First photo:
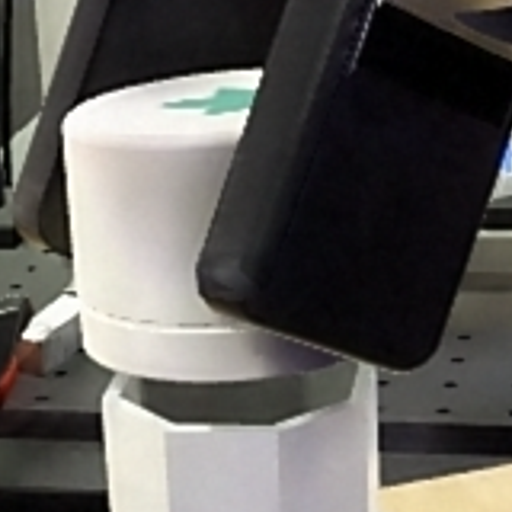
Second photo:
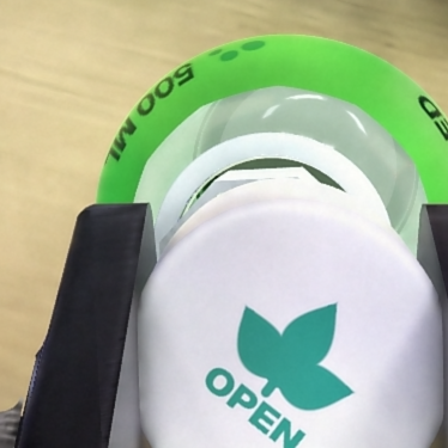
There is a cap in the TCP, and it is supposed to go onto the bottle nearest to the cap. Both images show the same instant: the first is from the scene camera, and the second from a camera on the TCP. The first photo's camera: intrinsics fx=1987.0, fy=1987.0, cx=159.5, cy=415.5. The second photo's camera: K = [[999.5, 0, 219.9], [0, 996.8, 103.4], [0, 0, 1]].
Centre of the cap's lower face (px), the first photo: x=249, y=327
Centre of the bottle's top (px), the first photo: x=239, y=379
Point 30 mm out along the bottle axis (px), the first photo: x=221, y=43
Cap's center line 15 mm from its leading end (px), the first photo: x=234, y=164
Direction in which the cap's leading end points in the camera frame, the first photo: [0.10, 0.94, 0.34]
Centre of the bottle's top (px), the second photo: x=262, y=280
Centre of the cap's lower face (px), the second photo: x=285, y=313
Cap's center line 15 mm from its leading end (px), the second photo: x=287, y=346
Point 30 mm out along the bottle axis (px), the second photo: x=237, y=343
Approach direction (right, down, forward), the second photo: [0.11, 0.00, 0.99]
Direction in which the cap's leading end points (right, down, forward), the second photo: [0.05, 0.00, 1.00]
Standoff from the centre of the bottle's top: 3.4 mm
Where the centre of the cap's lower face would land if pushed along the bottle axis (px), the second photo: x=286, y=307
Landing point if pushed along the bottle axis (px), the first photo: x=251, y=363
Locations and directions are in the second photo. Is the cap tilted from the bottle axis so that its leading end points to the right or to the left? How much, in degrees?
3° left
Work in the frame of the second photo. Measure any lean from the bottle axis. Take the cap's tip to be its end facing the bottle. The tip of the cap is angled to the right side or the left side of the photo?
It is angled to the left side.
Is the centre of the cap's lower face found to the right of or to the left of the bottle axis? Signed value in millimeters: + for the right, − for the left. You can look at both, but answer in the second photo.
2.8
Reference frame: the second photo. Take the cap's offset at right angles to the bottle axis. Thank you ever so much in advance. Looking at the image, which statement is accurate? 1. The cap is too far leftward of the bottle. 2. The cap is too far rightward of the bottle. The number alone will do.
2
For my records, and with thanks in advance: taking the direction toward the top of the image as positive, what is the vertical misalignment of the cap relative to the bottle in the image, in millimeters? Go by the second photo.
-3.0 mm
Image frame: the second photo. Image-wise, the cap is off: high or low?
Low
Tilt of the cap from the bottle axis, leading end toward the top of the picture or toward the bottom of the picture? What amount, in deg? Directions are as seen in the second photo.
0°
